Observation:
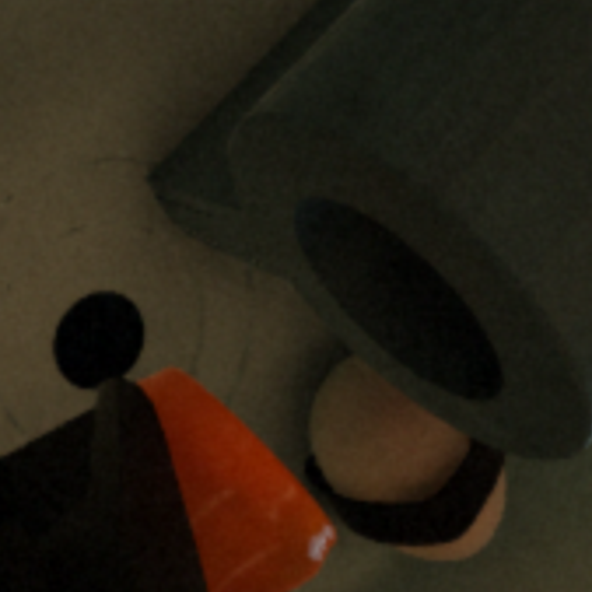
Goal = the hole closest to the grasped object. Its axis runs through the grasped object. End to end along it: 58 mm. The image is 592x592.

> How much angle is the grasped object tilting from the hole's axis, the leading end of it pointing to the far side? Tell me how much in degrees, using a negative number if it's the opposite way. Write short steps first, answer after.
If it were straight, the grasped object would be seen about 82° from end-on
It's seen about 85° from end-on
Its back end leans 85 - 82 = 3° to the far side, so its leading end points to the near side
Answer: -3
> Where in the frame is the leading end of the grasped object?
(258, 447)
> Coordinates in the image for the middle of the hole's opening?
(394, 304)
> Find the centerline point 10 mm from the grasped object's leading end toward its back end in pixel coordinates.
(200, 504)
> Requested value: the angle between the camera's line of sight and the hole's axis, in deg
71°
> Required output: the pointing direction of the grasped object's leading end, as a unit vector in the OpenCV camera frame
[0.71, -0.70, 0.00]
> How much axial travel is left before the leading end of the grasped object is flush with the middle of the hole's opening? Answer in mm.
25.2 mm
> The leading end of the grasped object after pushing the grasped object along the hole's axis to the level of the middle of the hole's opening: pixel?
(396, 300)
